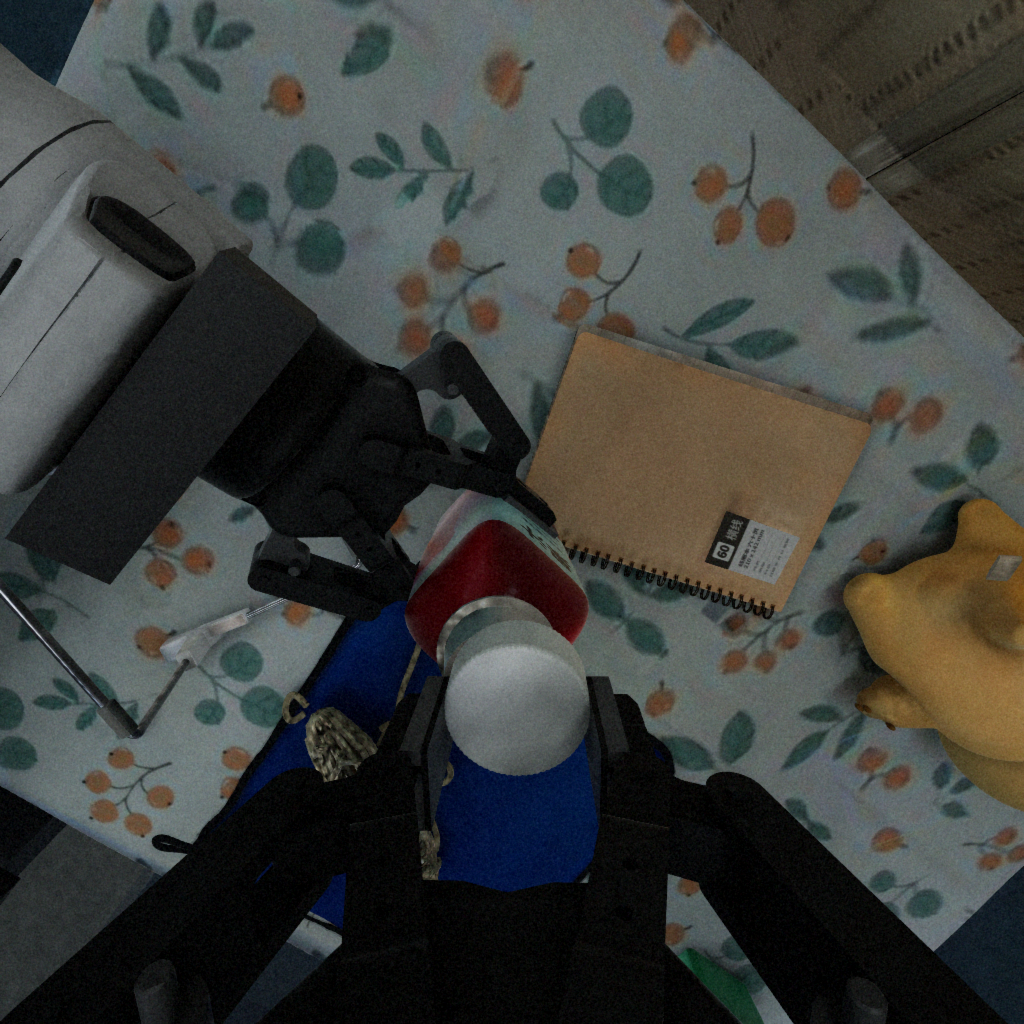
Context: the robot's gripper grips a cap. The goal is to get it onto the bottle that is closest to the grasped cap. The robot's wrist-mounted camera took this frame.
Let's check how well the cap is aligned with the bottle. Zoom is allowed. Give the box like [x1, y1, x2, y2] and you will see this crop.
[380, 550, 660, 830]
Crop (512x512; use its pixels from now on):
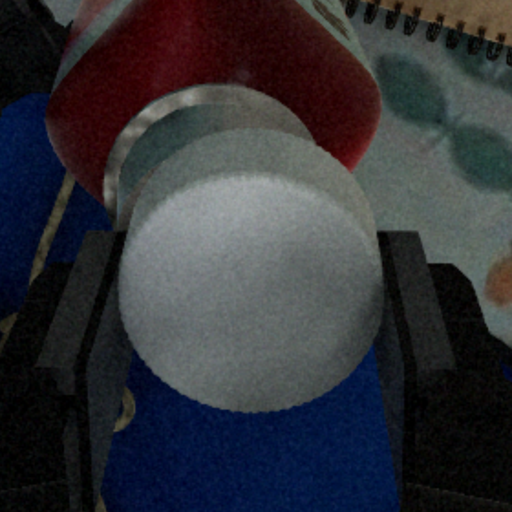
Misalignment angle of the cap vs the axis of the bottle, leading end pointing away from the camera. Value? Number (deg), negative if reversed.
+2
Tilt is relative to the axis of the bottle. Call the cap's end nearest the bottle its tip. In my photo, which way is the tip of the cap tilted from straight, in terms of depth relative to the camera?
Away from the camera
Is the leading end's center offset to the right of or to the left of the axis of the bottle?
right
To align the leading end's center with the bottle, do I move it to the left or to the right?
left
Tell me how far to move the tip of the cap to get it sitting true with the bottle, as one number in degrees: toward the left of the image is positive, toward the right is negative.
3°
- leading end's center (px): (252, 242)
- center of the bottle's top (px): (215, 237)
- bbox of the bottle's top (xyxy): [116, 147, 312, 323]
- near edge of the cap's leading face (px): (248, 126)
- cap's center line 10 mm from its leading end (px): (251, 275)
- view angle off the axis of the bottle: 31°
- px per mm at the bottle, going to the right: 6.0
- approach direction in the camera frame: [-0.03, -0.24, 0.97]
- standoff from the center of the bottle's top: 1.8 mm
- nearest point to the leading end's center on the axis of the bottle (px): (215, 243)
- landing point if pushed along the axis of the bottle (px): (252, 236)
